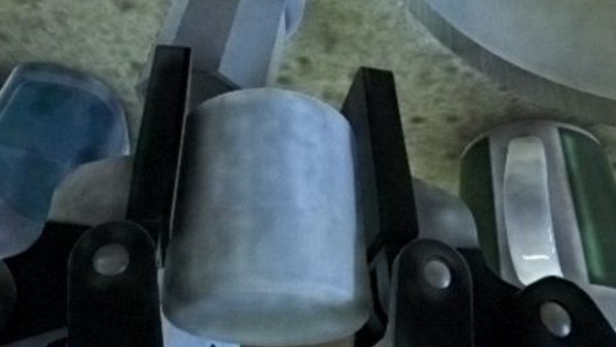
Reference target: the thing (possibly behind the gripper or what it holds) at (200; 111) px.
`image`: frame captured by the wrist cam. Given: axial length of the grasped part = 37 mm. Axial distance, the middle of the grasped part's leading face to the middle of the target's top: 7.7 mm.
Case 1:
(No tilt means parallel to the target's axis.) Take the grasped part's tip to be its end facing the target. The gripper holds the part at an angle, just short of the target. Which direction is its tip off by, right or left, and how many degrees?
Left, 9 degrees
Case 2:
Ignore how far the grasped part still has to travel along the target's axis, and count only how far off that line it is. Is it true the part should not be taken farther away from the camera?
No
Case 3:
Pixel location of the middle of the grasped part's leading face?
(267, 136)
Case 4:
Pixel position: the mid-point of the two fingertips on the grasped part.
(269, 83)
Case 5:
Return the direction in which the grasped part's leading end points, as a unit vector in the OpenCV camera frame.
[0.00, -0.79, 0.61]
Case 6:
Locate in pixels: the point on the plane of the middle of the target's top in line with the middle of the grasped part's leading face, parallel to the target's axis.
(274, 107)
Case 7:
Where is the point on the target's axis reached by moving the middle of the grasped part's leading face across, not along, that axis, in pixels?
(191, 139)
